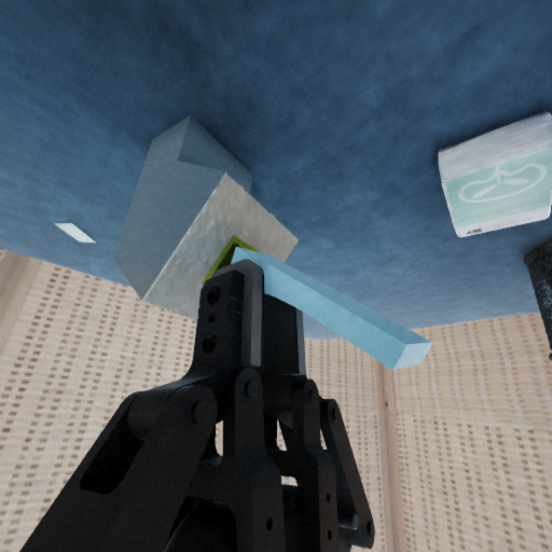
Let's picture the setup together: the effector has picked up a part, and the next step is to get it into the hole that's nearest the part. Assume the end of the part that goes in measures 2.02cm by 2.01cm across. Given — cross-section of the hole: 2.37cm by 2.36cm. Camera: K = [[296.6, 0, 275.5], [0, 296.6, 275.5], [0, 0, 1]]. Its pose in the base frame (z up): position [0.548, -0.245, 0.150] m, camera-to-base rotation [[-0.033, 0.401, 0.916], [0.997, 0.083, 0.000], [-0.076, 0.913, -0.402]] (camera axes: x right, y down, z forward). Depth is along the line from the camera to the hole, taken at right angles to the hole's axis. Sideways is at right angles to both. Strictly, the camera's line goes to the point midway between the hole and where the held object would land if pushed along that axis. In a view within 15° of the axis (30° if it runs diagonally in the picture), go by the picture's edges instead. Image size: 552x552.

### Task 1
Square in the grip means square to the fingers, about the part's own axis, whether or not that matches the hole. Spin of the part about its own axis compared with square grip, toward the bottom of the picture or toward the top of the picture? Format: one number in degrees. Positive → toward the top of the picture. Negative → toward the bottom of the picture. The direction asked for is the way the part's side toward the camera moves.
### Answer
-11.2
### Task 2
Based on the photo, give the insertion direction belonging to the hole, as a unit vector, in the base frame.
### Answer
[0.52, -0.64, -0.57]
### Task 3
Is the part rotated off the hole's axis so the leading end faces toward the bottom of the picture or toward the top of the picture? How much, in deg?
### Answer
down, 1.5 degrees
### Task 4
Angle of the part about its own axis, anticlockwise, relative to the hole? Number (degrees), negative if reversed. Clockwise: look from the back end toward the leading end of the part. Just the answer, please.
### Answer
13.7
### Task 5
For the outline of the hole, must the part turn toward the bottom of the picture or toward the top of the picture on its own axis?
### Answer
up
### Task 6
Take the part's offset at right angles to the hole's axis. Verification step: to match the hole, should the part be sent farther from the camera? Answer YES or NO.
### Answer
YES
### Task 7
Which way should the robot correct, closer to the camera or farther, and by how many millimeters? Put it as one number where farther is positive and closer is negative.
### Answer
+6 mm
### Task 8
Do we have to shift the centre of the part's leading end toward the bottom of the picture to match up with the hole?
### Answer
yes
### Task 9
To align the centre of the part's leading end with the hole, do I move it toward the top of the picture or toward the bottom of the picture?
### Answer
down
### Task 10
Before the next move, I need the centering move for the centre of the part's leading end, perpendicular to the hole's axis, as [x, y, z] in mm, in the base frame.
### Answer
[5.8, 2.8, 2.3]
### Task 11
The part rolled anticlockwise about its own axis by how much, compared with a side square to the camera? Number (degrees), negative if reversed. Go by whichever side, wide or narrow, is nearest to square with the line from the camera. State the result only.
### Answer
12.4
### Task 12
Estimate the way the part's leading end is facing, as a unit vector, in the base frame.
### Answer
[0.52, -0.66, -0.55]
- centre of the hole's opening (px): (239, 271)
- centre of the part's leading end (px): (246, 270)
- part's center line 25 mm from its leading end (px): (283, 292)
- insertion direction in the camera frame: [-0.61, -0.36, 0.71]
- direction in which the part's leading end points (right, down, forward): [-0.63, -0.35, 0.70]
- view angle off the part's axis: 40.5 degrees
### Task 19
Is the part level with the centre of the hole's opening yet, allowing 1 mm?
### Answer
no
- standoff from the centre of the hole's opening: 12 mm
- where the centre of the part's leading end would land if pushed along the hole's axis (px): (232, 261)
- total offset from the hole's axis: 7 mm
